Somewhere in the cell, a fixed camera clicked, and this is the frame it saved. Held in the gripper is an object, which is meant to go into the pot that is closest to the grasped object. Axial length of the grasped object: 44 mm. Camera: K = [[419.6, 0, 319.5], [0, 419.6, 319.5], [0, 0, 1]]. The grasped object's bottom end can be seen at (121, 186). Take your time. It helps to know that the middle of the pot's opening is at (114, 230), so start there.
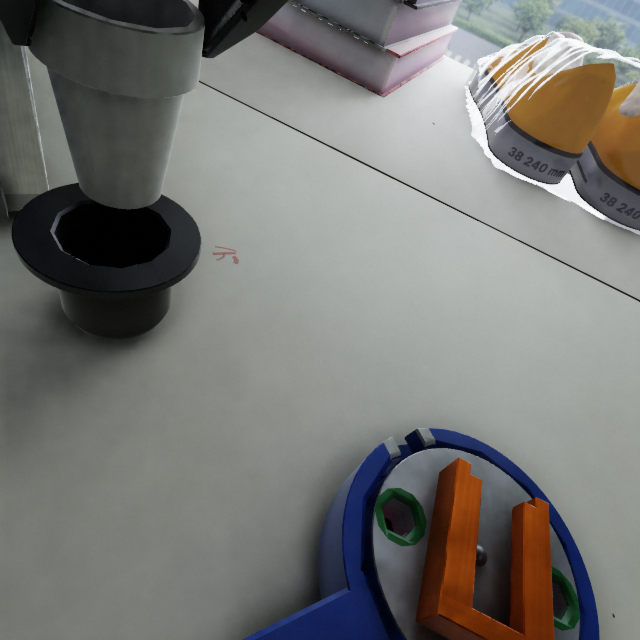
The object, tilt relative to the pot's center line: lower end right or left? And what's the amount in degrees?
Left, 1°
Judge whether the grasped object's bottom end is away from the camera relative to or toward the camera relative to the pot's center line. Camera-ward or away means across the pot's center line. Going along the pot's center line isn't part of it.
Toward
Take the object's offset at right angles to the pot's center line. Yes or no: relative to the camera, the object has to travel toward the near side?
No
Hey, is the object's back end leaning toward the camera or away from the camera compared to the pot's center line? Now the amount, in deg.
Toward, 1°
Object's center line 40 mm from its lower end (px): (118, 16)
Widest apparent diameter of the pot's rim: 115 px
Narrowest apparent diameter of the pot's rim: 66 px
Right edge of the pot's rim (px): (169, 232)
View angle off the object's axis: 55°
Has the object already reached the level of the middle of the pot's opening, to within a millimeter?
No
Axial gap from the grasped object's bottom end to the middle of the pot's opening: 16.3 mm
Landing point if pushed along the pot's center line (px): (123, 233)
